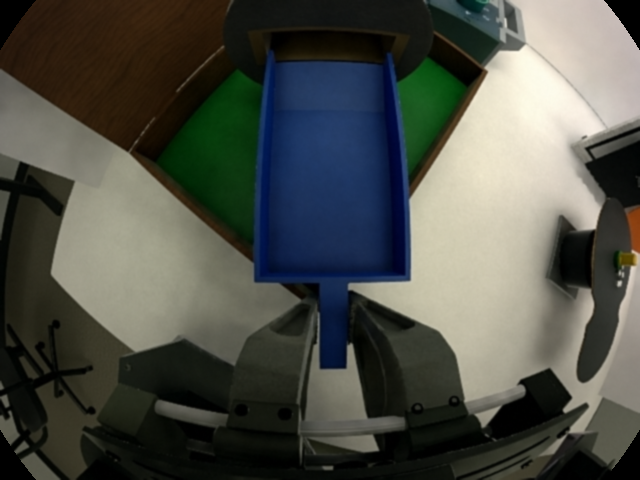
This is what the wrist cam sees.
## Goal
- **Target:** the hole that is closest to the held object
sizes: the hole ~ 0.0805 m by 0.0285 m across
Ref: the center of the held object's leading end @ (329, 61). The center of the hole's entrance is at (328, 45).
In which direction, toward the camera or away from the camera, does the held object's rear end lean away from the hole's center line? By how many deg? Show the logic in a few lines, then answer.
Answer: Leading end at (329, 61)
50 mm back along its center line: (330, 122)
If it were straight, that would be at (332, 123)
The difference has a component of 0.4 px toward the camera
At about 0.78 px/mm, that's 0.4 / 0.78 = 0.5 mm
Its rear end leans asin(0.5 / 50) = 1° that way, so its leading end points away from the camera
Answer: toward, 1°

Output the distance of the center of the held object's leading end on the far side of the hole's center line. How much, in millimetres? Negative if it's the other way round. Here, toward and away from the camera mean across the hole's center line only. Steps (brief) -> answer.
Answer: Leading end at (329, 61), hole at (328, 45)
Gap along the axis ≈ 3.2 mm
Pushed straight in, it lands at (329, 57)
Its miss has a component of 12.0 px away from the camera
Scale that way ≈ 0.98 px/mm
Offset = 12.0 / 0.98 = 12.2 mm
Answer: 12.2

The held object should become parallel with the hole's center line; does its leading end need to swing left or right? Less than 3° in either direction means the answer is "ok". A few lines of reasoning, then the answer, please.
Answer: Leading end at (329, 61)
50 mm back along its center line: (330, 122)
If it were straight, that would be at (332, 123)
The difference has a component of 1.0 px left
At about 1.71 px/mm, that's 1.0 / 1.71 = 0.6 mm
Its rear end leans asin(0.6 / 50) = 1° that way, so its leading end points right
Answer: ok

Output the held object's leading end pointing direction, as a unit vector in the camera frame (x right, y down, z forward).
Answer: [0.00, -1.00, 0.05]

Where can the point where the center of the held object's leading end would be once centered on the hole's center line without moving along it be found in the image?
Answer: (329, 49)
